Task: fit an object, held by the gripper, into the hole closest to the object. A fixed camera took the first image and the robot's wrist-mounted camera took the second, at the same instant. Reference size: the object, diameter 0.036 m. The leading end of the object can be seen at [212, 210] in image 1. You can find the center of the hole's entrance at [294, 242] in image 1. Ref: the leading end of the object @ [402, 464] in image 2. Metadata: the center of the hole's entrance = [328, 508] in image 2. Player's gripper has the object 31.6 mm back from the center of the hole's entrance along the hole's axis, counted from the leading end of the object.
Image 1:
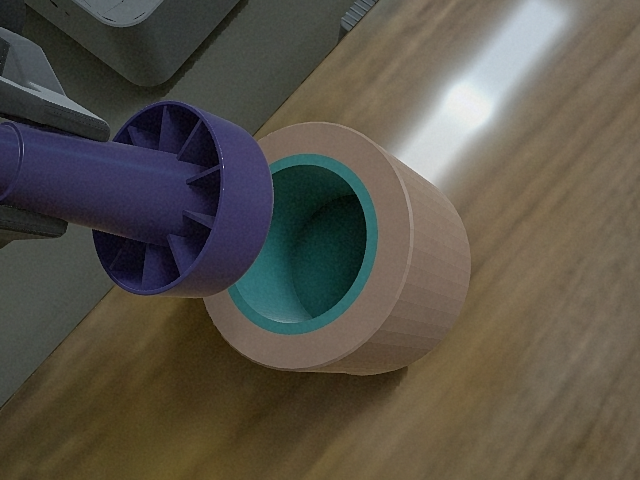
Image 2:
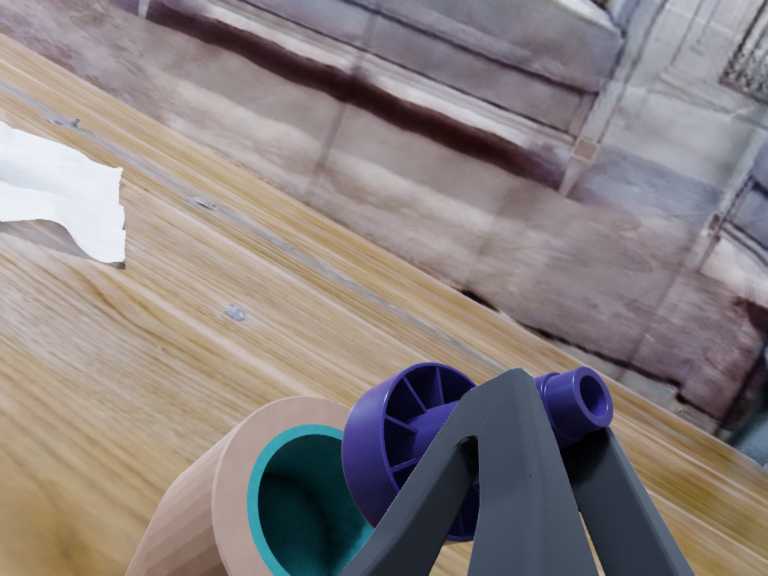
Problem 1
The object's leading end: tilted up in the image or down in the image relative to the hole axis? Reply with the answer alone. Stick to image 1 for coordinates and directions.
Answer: up

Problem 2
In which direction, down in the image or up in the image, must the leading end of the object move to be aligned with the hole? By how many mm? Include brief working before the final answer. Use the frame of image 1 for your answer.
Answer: Leading end at [212, 210], hole at [294, 242]
Gap along the axis ≈ 31.6 mm
Pushed straight in, it lands at [294, 239]
Its miss has a component of 2.9 px up in the image
Scale that way ≈ 4.16 px/mm
Offset = 2.9 / 4.16 = 0.7 mm
Answer: down, 0.7 mm

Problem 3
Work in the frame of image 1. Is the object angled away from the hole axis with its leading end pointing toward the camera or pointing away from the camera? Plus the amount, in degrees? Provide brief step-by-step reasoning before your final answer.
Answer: If it were straight, the object would be seen about 41° from end-on
It's seen about 46° from end-on
Its back end leans 46 - 41 = 5° away from the camera, so its leading end points toward the camera
Answer: toward, 5°
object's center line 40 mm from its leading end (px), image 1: [25, 167]
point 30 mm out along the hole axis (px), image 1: [216, 215]
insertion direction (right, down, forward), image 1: [0.49, 0.18, 0.85]
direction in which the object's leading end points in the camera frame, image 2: [-0.62, 0.41, 0.67]
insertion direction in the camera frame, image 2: [-0.58, 0.51, 0.64]
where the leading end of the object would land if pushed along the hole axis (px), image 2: [326, 507]

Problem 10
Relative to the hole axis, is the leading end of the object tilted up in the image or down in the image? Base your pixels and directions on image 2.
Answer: up

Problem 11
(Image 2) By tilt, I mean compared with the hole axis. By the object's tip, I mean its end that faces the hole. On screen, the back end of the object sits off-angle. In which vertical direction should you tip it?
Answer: Up
